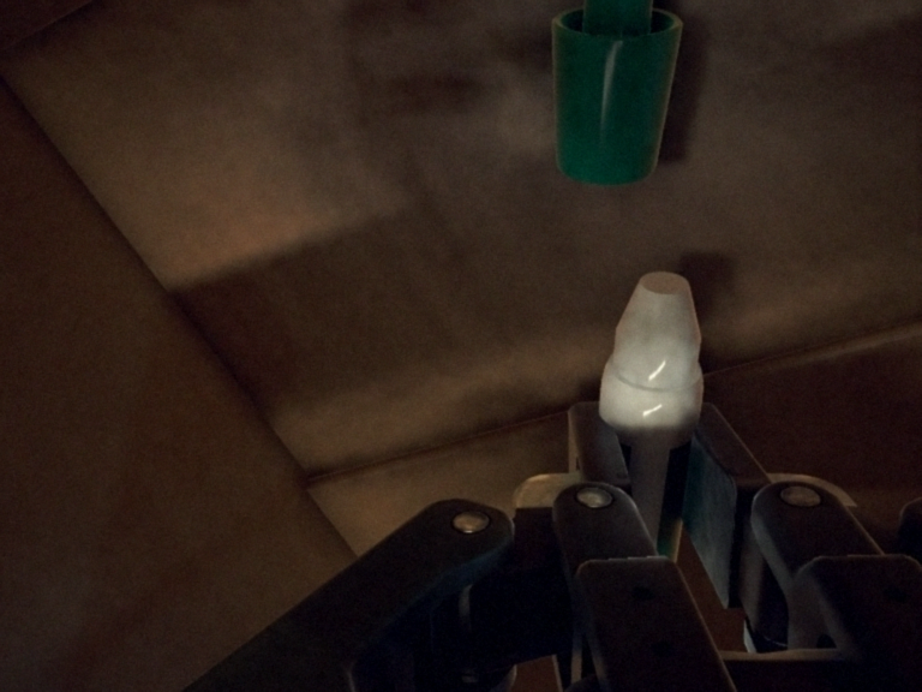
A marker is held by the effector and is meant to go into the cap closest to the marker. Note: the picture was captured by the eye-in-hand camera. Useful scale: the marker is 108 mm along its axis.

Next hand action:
Swing the marker's tail end 2.8° away from the camera, pivoting on its leading end. Shift the marker 11.4 mm left and 7.5 mm away from the camera. Then slide it straight in.
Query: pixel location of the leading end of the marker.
[664, 282]
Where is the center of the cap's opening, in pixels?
[605, 164]
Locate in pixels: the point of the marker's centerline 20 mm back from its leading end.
[652, 382]
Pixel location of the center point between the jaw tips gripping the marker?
[637, 449]
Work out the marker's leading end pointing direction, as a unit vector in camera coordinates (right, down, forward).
[-0.02, -0.85, -0.53]
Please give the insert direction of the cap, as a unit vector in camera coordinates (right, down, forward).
[-0.02, -0.82, -0.57]
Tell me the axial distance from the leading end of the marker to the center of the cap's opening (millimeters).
16.9 mm
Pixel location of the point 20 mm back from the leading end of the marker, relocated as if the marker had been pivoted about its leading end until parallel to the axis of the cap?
[651, 378]
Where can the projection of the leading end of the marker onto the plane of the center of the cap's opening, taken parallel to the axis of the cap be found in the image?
[676, 188]
